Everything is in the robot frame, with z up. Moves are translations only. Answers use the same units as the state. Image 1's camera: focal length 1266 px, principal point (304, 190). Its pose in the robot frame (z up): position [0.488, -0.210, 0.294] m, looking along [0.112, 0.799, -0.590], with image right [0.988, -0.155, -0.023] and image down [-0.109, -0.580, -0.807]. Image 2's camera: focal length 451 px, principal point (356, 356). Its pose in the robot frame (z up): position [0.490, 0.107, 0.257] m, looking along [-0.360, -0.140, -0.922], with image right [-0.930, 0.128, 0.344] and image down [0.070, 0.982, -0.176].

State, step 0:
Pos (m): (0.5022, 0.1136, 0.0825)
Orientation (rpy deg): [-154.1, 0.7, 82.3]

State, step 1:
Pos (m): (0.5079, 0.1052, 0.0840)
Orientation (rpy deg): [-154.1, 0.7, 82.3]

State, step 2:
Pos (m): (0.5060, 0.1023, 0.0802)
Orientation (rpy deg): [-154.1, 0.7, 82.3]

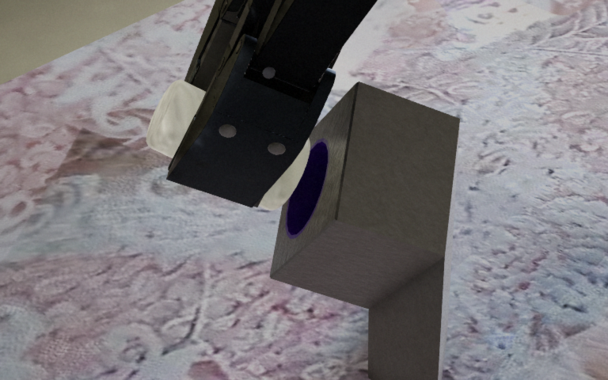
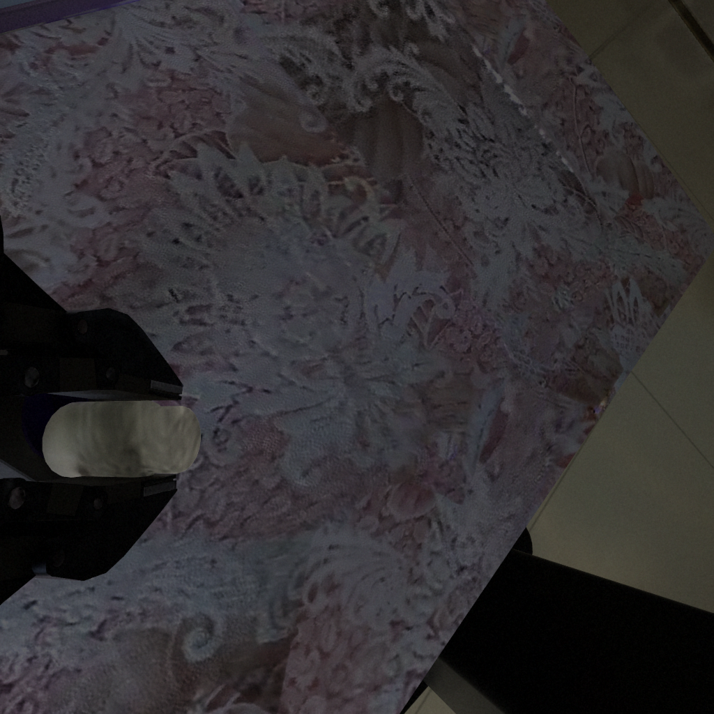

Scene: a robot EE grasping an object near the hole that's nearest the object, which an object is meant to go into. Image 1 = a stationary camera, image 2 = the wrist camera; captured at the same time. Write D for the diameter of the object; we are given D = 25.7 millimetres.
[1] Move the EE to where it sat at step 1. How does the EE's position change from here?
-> (0.0019, 0.0029, 0.0038)
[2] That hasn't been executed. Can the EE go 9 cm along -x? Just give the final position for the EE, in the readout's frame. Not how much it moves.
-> (0.4160, 0.1023, 0.0802)
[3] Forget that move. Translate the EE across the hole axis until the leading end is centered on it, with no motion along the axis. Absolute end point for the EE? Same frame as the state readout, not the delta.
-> (0.5061, 0.0936, 0.0823)
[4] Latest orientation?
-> [-154.1, 0.7, 82.3]
